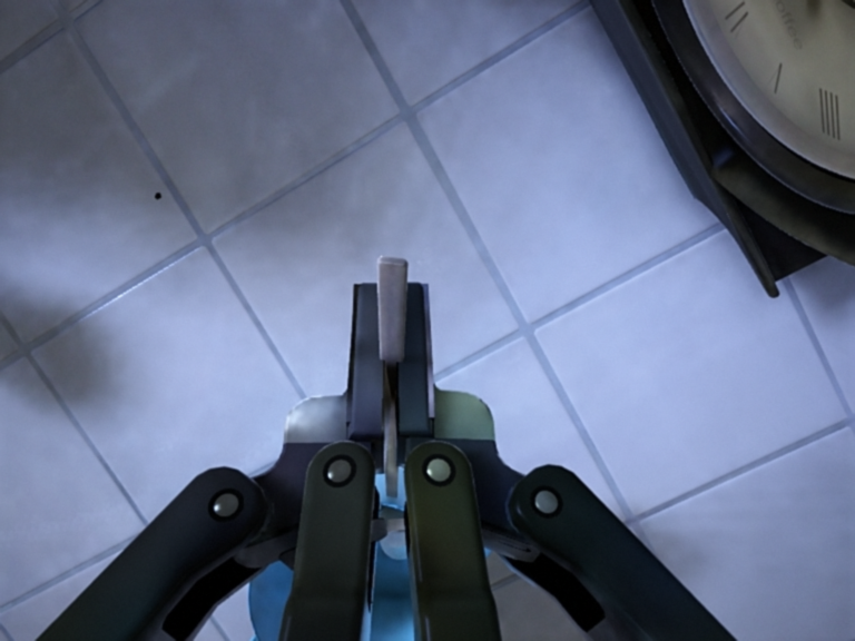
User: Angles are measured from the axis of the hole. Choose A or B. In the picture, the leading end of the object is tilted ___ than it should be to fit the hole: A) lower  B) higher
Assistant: B
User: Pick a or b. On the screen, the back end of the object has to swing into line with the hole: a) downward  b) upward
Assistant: b
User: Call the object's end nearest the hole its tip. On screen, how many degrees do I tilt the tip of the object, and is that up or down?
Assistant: 5°, down
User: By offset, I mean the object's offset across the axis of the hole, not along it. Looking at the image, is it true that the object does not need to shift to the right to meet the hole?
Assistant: No
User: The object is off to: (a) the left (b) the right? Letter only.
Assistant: a
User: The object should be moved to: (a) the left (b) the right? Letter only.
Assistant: b
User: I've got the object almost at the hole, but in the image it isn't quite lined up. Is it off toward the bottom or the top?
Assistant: top
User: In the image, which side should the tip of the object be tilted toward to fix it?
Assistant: Right
